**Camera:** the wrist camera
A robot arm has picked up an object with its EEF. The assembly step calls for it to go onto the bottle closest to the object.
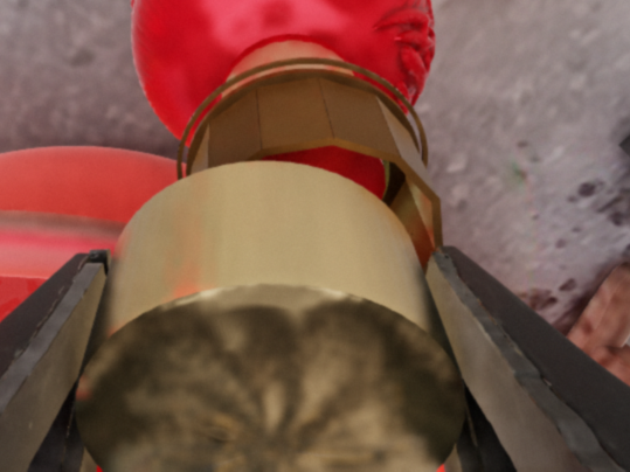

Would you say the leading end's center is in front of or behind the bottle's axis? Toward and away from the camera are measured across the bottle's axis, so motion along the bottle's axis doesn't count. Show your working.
Leading end at [263, 281], bottle at [316, 244]
Gap along the axis ≈ 5.3 mm
Pushed straight on, it lands at [261, 256]
Its miss has a component of 5.5 px away from the viewer
Scale that way ≈ 4.6 px/mm
Offset = 5.5 / 4.6 = 1.2 mm
=> behind

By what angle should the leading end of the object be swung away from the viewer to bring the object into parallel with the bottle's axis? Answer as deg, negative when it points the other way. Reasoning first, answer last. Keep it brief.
If it were straight, the object would be seen about 48° from end-on
It's seen about 48° from end-on
Its back end leans 48 - 48 = 0°
=> 0

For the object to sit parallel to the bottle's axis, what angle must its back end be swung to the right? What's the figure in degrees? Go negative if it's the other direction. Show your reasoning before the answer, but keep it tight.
Leading end at [263, 281]
20 mm back along its center line: [268, 408]
If it were straight, that would be at [271, 408]
The difference has a component of 3.6 px to the left
At about 7.88 px/mm, that's 3.6 / 7.88 = 0.5 mm
Its back end leans asin(0.5 / 20) = 1° that way, so its leading end points to the right
=> 1

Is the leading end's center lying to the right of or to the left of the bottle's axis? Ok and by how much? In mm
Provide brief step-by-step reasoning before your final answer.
Leading end at [263, 281], bottle at [316, 244]
Gap along the axis ≈ 5.3 mm
Pushed straight on, it lands at [261, 256]
Its miss has a component of 55.7 px to the left
Scale that way ≈ 6.13 px/mm
Offset = 55.7 / 6.13 = 9.1 mm
=> 9.1 mm left

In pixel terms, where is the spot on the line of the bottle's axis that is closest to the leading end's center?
[320, 270]

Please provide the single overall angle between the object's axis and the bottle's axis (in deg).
1
